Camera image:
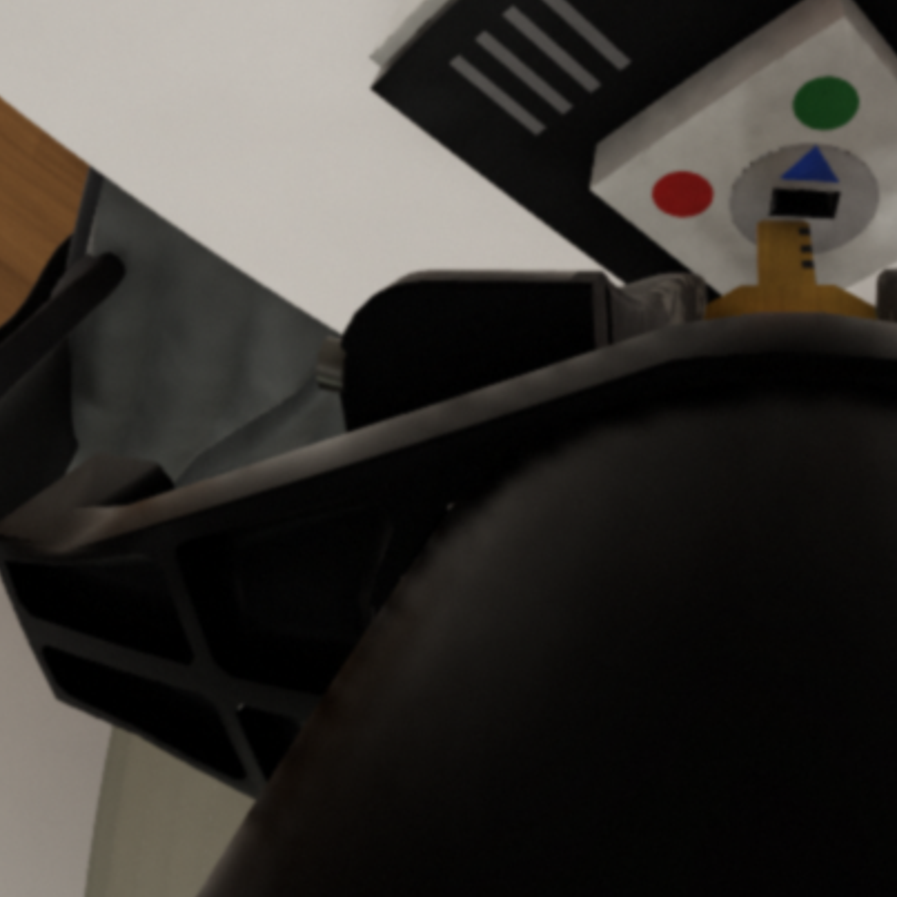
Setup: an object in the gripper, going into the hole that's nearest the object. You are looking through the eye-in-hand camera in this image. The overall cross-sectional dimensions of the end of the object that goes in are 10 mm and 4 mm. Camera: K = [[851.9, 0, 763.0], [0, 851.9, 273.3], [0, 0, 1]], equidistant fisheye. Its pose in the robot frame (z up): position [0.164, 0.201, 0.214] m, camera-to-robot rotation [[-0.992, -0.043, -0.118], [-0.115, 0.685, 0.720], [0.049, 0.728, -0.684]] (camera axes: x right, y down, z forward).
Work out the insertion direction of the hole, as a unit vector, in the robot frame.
[0.00, 0.00, -1.00]
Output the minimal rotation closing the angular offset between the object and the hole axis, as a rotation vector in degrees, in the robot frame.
[-12, -3, 0]
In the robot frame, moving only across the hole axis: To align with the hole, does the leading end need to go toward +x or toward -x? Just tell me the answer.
-x
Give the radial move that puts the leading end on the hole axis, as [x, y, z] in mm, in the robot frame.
[-4.8, -0.4, 0.0]
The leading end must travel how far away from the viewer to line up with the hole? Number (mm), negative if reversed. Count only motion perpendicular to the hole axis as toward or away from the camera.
0.7
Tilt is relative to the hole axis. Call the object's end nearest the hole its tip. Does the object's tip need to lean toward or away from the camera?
It needs to lean toward the camera.
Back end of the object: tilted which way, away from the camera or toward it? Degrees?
Toward the camera, 13°
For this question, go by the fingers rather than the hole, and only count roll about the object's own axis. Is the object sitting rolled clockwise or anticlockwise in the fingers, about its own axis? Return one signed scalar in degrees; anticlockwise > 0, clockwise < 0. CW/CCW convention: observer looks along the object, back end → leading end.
-1
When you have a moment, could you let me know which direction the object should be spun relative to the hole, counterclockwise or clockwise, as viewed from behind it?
Clockwise
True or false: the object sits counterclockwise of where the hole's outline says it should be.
True.
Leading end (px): (782, 223)
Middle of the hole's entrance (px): (804, 203)
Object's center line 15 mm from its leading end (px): (785, 266)
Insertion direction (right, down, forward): [-0.05, -0.73, 0.68]
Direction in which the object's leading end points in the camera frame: [-0.02, -0.56, 0.83]
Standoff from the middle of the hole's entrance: 5.7 mm
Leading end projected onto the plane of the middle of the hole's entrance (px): (780, 203)
